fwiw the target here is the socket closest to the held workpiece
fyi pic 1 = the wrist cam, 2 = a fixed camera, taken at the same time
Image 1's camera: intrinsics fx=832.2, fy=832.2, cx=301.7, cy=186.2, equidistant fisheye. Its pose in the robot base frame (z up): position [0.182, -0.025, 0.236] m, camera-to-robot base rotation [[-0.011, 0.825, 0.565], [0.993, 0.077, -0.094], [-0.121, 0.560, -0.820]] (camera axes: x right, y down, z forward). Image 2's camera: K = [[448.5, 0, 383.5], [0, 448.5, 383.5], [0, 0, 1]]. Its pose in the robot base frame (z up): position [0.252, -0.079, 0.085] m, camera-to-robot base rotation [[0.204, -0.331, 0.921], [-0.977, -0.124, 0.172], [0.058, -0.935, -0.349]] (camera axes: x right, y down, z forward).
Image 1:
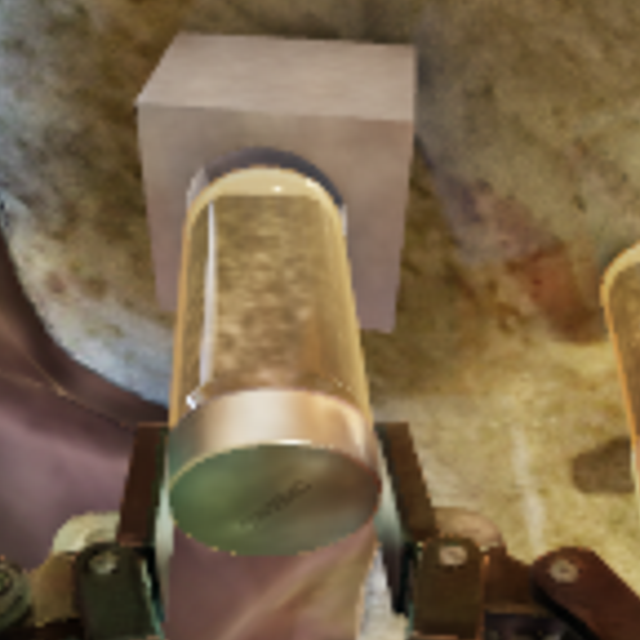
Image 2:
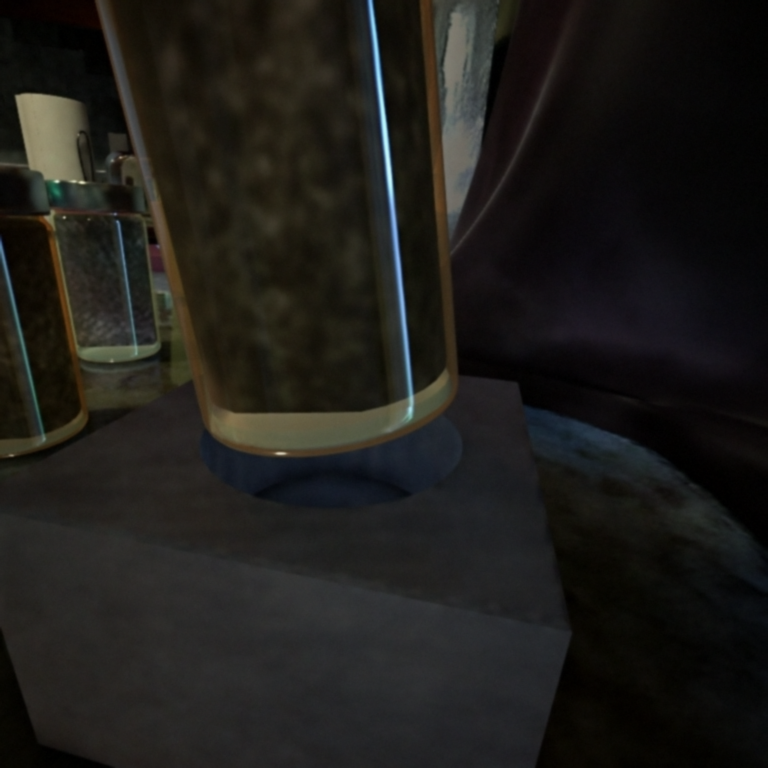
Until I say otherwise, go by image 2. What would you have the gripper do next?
Swing the held workpiece's rear end 10° to the right and 4° nearer to the camera, pivoting on its leading end. Then slide it straight in.
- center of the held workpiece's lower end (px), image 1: (262, 227)
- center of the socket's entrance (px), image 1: (265, 216)
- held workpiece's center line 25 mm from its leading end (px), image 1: (264, 286)
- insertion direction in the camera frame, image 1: [0.12, -0.56, 0.82]
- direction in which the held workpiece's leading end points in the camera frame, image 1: [-0.06, -0.57, 0.82]
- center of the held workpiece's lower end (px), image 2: (336, 406)
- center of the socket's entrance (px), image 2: (335, 430)
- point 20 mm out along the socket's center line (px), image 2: (337, 323)
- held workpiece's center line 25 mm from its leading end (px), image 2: (313, 263)
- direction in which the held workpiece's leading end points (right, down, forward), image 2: [0.12, 0.95, 0.30]
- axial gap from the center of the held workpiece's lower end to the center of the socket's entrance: 4.8 mm
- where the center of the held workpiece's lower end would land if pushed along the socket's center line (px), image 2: (335, 430)
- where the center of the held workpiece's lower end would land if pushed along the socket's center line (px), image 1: (265, 217)

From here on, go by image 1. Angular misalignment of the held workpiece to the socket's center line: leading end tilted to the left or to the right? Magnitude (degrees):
10° left

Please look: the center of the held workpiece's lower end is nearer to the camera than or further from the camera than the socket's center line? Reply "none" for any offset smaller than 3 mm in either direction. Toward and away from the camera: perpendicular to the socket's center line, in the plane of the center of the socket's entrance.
none
